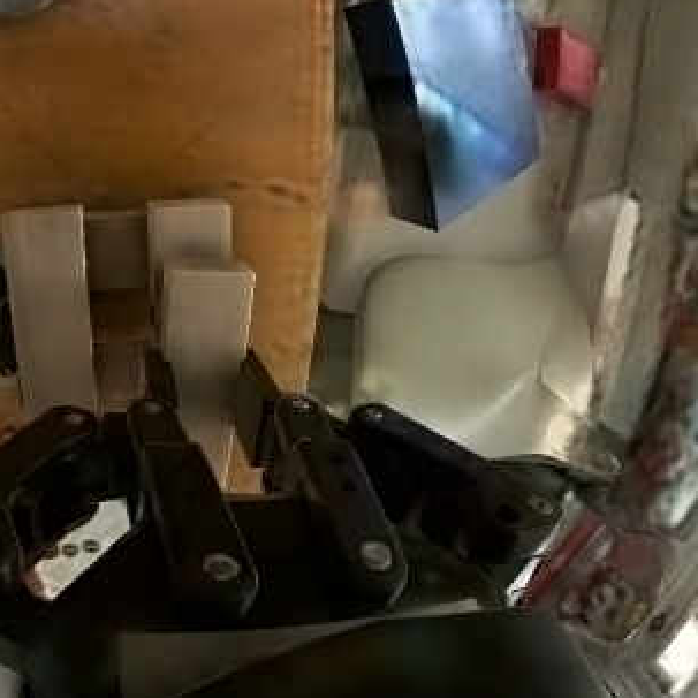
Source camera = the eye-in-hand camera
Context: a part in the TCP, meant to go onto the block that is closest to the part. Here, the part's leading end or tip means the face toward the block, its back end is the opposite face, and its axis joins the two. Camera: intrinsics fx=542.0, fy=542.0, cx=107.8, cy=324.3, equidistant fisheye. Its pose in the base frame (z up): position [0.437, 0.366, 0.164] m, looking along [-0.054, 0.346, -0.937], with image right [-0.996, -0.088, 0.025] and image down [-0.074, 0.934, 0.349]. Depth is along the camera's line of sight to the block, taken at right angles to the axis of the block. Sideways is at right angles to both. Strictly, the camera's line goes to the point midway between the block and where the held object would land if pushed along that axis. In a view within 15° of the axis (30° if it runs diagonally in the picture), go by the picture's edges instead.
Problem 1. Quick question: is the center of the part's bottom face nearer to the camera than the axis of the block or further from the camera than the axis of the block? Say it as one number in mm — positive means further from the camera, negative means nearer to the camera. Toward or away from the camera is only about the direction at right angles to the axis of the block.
+14.6
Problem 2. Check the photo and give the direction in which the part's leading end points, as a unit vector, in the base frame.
[-0.01, -0.01, -1.00]
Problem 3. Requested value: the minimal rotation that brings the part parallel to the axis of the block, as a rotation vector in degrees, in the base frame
[1, -1, 0]
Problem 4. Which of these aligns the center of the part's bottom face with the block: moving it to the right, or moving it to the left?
Right
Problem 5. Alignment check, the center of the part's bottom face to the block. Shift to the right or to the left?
Right
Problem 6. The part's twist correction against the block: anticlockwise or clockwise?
The twist correction is anticlockwise.
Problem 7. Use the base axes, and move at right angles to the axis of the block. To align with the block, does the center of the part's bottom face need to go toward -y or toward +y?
-y
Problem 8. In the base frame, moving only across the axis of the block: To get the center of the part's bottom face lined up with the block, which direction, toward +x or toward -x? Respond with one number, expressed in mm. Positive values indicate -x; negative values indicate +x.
-2.2
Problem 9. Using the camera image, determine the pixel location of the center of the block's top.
[193, 322]
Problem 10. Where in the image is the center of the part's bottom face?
[194, 370]
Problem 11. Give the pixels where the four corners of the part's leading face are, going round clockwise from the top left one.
[164, 257], [243, 260], [216, 464], [149, 464]
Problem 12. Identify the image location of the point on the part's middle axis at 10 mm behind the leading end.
[199, 384]
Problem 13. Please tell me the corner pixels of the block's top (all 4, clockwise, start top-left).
[149, 206], [232, 203], [227, 421], [156, 427]
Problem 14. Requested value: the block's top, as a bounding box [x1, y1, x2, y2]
[149, 203, 232, 427]
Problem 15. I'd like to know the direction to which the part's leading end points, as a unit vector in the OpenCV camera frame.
[-0.01, -0.36, 0.93]
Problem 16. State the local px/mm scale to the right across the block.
3.1
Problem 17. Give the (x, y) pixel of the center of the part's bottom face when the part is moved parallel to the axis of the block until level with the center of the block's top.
[192, 367]
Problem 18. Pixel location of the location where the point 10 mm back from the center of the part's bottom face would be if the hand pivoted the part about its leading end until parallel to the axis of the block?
[199, 384]
